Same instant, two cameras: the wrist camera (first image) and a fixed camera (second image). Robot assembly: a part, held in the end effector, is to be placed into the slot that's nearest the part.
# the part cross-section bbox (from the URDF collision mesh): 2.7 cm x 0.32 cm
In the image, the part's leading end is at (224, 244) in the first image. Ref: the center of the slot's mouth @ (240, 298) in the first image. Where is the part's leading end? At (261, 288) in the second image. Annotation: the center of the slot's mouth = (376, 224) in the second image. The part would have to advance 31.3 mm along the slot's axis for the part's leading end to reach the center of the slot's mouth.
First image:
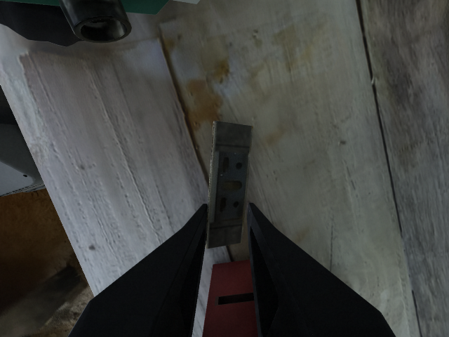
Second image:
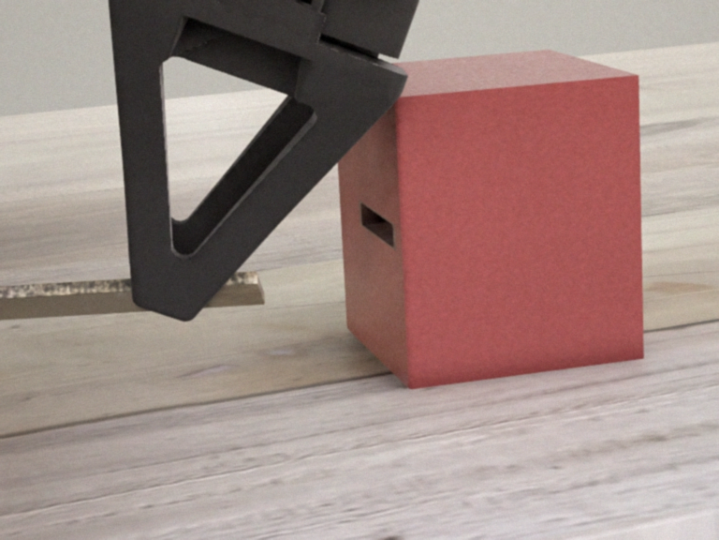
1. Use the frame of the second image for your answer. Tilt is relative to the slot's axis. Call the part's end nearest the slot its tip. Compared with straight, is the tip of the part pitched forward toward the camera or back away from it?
The tip is pitched forward toward the camera.

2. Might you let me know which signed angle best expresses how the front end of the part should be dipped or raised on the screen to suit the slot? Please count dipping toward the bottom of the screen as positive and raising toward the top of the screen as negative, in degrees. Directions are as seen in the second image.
-3°

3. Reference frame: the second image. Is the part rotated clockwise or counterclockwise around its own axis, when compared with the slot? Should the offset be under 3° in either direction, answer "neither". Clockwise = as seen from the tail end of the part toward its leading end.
counterclockwise

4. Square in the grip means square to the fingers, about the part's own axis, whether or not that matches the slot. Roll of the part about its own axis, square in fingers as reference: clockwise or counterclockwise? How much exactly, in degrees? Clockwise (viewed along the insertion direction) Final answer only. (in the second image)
24° counterclockwise

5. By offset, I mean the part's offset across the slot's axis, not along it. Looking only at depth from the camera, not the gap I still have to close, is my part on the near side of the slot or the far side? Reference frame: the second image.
It's on the near side.

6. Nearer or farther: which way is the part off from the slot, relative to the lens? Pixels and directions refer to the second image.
Nearer
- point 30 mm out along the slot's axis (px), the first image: (233, 255)
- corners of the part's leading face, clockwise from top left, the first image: (204, 246), (240, 240), (242, 243), (206, 249)
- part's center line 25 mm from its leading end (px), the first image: (226, 210)
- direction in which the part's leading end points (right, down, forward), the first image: [-0.08, 0.99, 0.13]
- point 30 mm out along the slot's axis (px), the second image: (258, 237)
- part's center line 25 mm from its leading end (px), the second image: (157, 294)
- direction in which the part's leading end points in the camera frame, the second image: [1.00, -0.06, 0.00]
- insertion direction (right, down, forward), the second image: [0.96, -0.11, 0.24]
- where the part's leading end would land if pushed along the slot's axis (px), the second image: (385, 273)
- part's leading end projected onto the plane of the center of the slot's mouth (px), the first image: (231, 285)

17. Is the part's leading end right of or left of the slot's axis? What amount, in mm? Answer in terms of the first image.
4.6 mm left
